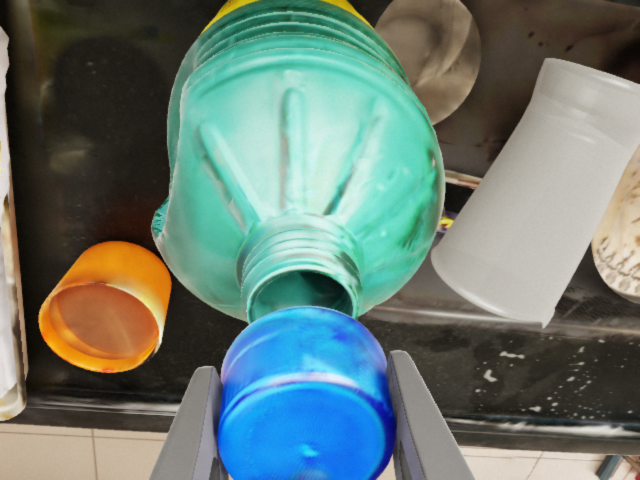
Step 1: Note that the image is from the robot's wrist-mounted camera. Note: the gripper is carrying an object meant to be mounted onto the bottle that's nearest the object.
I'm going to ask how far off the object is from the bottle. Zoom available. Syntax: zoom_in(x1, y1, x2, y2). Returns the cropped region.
zoom_in(140, 130, 490, 480)
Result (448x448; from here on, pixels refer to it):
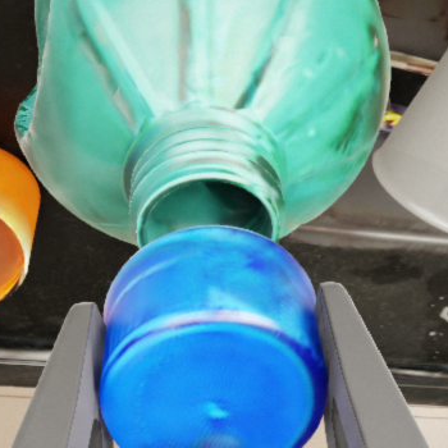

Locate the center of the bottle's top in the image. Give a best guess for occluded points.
(208, 236)

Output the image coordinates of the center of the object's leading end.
(211, 311)

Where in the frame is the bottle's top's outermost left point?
(135, 240)

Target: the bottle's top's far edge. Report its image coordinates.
(211, 289)

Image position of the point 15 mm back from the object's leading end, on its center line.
(214, 379)

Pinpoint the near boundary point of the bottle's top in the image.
(205, 175)

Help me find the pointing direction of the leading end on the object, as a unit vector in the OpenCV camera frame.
[-0.06, -0.42, 0.91]

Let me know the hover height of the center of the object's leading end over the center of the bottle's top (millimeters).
17.3

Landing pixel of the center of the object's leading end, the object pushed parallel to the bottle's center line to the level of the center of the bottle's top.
(207, 243)

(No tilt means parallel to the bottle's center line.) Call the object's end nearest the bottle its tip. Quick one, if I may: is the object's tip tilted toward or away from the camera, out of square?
Away

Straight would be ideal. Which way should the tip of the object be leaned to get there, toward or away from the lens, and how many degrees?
Toward the lens, 7°

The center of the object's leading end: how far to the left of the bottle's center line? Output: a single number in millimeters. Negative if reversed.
0.4

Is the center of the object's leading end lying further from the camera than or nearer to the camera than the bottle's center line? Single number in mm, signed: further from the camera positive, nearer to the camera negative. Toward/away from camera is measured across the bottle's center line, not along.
1.9

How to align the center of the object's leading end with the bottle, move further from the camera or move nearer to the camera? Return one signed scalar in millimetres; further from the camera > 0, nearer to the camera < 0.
-1.9
